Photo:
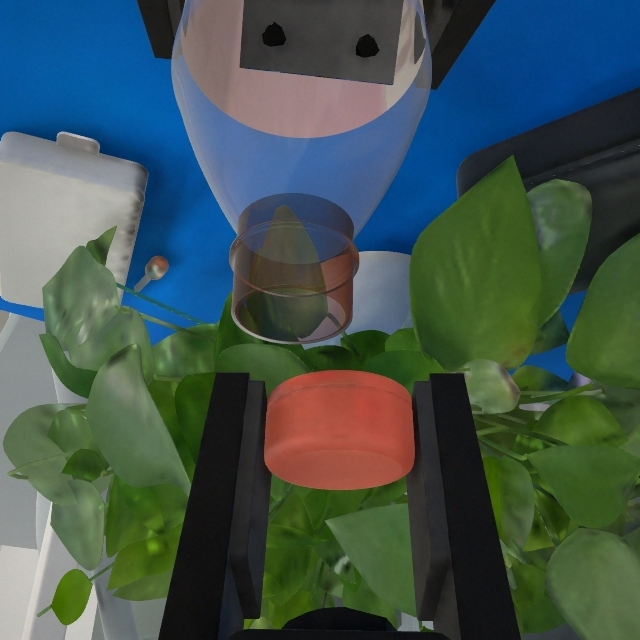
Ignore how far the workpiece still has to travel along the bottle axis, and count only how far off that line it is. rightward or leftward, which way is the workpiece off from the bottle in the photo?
rightward
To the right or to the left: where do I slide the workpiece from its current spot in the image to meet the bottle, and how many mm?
To the left, 10 mm
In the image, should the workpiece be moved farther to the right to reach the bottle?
No
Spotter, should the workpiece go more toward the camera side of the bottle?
Yes
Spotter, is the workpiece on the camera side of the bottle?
No
